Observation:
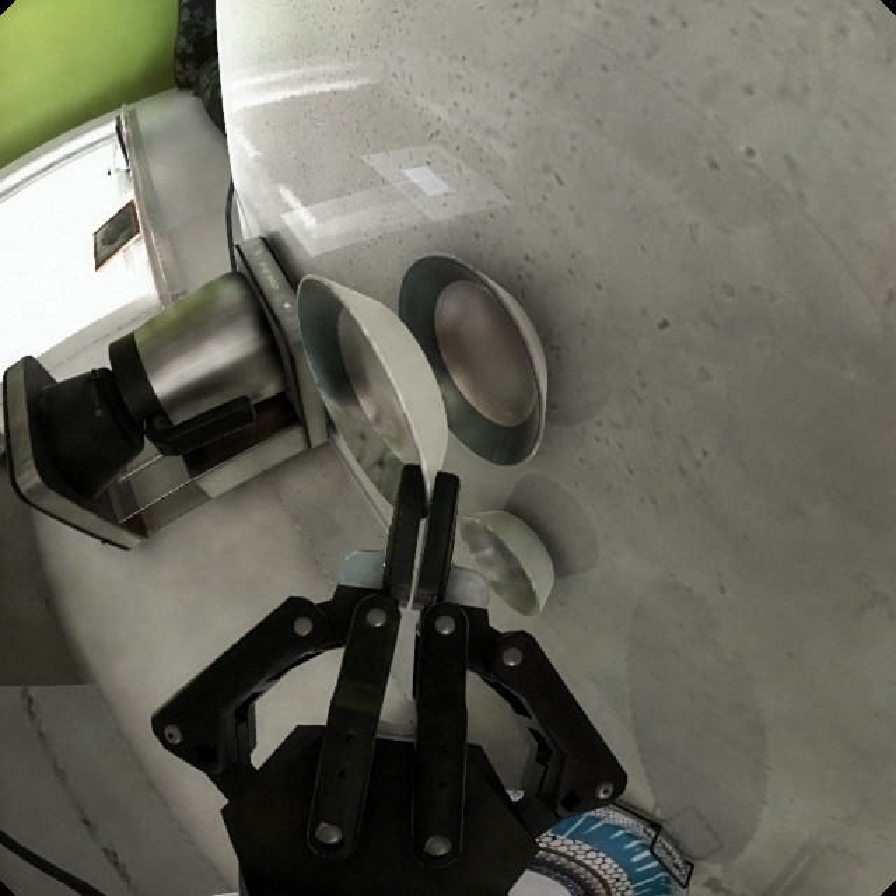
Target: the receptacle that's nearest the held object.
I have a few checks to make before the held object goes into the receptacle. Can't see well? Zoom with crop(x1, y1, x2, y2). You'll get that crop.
crop(260, 80, 680, 500)
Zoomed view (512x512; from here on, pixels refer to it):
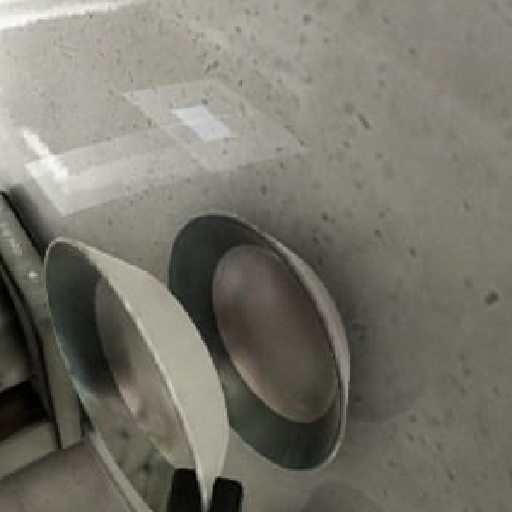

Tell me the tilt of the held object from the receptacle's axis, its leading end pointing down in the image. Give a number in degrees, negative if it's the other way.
0

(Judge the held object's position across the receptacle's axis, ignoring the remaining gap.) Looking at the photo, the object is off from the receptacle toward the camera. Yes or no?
Yes

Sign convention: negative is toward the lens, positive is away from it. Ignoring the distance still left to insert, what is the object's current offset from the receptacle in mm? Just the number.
-7.7

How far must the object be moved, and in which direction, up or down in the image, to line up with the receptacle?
4.2 mm down

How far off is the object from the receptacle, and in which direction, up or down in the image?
4.2 mm up

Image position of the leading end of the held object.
[173, 365]

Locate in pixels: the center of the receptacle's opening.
[242, 348]

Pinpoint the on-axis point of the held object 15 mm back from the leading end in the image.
[127, 387]

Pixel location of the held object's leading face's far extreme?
[145, 380]

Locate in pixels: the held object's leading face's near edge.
[212, 345]

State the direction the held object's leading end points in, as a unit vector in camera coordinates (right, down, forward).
[0.81, -0.45, 0.38]

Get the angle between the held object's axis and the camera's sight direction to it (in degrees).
69

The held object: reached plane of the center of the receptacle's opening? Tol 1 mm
no

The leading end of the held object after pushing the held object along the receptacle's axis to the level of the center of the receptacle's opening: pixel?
[247, 331]
